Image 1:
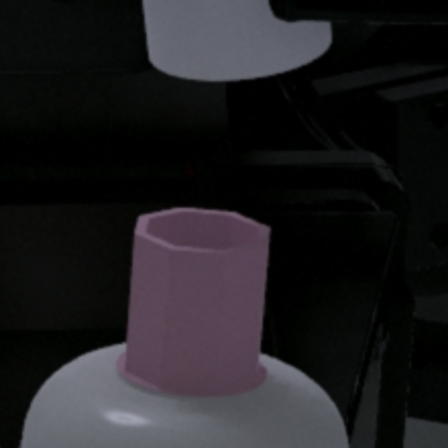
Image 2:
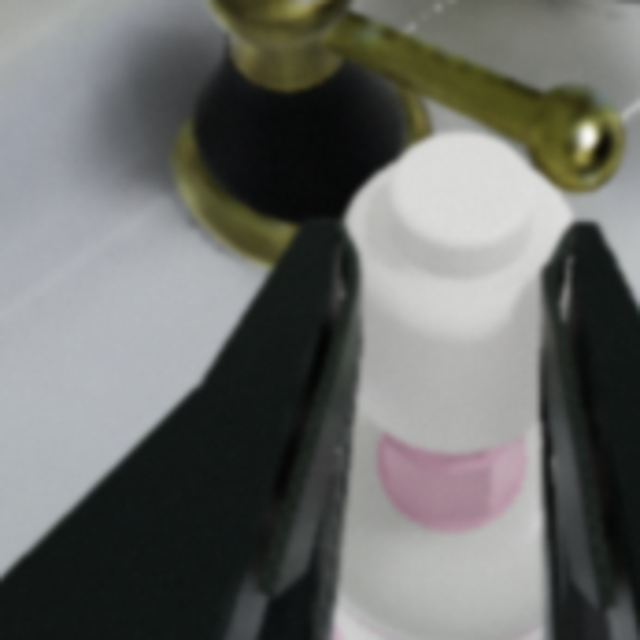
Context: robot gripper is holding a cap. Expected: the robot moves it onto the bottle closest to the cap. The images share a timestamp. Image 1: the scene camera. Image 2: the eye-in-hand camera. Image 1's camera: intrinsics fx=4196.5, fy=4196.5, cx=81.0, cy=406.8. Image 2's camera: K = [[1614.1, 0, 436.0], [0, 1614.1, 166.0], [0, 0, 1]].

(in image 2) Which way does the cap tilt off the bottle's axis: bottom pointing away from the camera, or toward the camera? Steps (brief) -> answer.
If it were straight, the cap would be seen about 23° from end-on
It's seen about 33° from end-on
Its back end leans 33 - 23 = 10° away from the camera, so its bottom points toward the camera
Answer: toward

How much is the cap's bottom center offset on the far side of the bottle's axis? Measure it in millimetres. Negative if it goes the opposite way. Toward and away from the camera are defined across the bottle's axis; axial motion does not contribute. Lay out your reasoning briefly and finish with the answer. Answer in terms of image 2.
Image 2: bottom at (454, 357), bottle at (450, 405)
Image 1: bottom at (240, 46), bottle at (203, 230)
Let g be the gap along the axis, d the offset away from image 2's camera, and s the offset to the right in image 2
s ≈ 0.6 mm
In image 2 it looks 5.1 mm out along the axis: 0.36 g + 0.93 d = 5.1
In image 1 it looks 23.9 mm out along the axis: 0.95 g - 0.18 d + 0.26 s = 23.9
Solving: g = 24.3 mm, d = -3.9 mm
Answer: -3.9

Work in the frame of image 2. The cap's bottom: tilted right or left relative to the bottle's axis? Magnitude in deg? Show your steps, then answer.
Bottom at (454, 357)
20 mm back along its center line: (459, 245)
If it were straight, that would be at (453, 278)
The difference has a component of 7.1 px right
At about 10.21 px/mm, that's 7.1 / 10.21 = 0.7 mm
Its back end leans asin(0.7 / 20) = 2° that way, so its bottom points left
Answer: left, 2°
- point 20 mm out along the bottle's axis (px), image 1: (215, 83)
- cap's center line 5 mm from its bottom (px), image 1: (236, 10)
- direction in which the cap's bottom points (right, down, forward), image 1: [0.11, 0.90, 0.42]
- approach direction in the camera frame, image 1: [-0.07, 0.93, 0.36]
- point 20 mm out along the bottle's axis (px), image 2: (448, 341)
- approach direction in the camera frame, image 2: [0.02, 0.49, 0.87]
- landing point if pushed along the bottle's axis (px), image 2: (456, 435)
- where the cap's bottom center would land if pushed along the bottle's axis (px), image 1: (225, 225)

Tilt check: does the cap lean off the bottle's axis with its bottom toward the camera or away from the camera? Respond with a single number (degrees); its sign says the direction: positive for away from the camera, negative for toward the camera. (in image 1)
5

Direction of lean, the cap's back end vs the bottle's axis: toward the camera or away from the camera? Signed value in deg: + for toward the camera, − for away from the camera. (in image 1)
5
